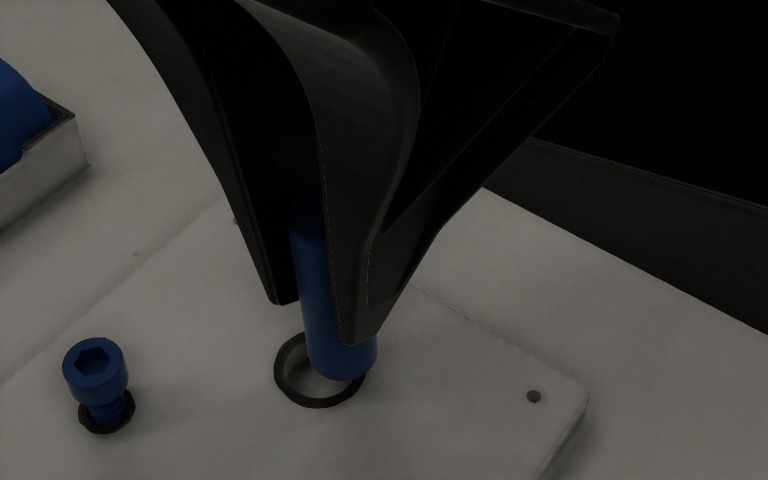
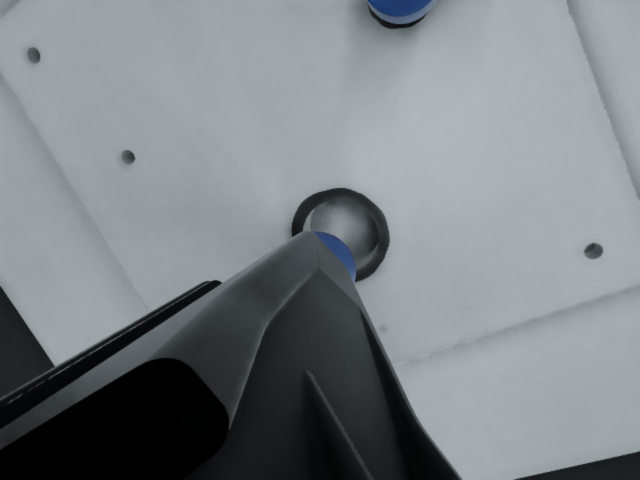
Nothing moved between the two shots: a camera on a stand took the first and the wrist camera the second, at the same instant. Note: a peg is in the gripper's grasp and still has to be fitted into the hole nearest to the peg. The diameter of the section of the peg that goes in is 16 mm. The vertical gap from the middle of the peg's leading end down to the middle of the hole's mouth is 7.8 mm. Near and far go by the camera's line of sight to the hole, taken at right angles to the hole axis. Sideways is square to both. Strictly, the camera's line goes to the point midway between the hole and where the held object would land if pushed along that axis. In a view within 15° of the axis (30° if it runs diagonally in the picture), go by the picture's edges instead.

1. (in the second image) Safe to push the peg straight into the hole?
Not yet. Tilt the peg's rear end 3° right and 3° away from the camera, pivoting on its leading end. Shift the peg 0.7 mm right and 5.5 mm towards the camera. Then push it straight in.
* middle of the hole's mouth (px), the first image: (319, 366)
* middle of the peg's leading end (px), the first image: (343, 351)
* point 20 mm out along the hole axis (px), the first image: (318, 317)
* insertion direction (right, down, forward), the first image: [-0.03, 0.65, 0.76]
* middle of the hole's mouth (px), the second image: (339, 237)
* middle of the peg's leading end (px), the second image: (318, 268)
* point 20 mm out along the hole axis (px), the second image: (322, 269)
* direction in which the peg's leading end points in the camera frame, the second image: [0.22, -0.23, 0.95]
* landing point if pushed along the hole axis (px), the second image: (325, 255)
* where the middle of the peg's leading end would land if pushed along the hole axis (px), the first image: (343, 369)

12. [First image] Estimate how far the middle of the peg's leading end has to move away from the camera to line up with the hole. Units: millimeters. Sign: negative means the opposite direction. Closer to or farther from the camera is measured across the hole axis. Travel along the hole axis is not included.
1.0

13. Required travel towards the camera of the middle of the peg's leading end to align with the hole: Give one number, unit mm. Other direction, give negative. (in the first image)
-1.0
